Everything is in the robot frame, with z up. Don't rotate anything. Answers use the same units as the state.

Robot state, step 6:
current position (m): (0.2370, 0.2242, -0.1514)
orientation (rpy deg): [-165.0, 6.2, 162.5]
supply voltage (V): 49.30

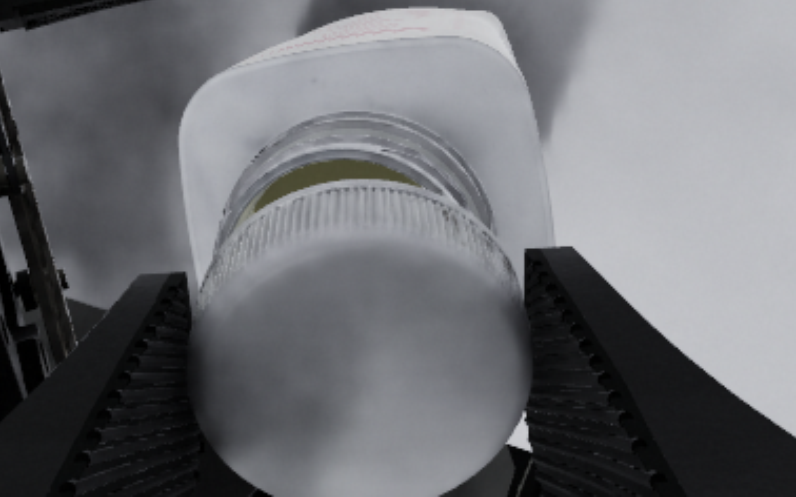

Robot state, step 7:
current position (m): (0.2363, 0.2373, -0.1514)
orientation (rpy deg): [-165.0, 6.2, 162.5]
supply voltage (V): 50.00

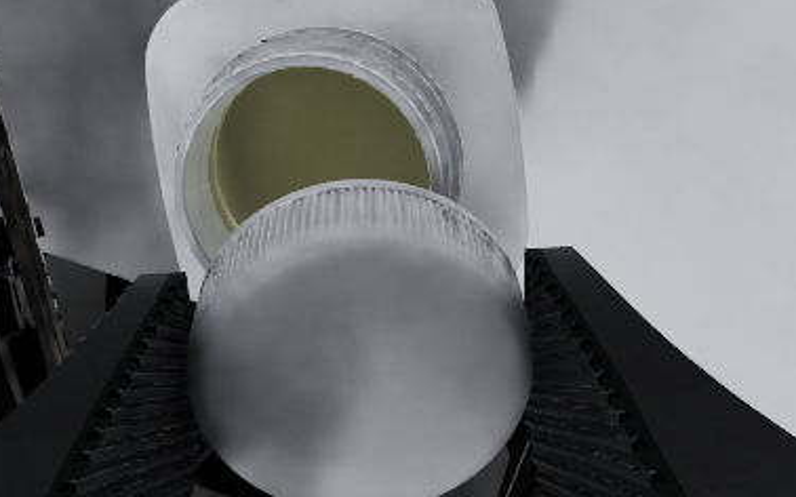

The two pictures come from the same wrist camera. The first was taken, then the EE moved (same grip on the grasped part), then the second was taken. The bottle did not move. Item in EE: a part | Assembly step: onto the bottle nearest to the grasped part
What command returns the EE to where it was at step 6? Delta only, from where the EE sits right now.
(0.0007, -0.0131, 0.0000)

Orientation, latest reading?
[-165.0, 6.2, 162.5]
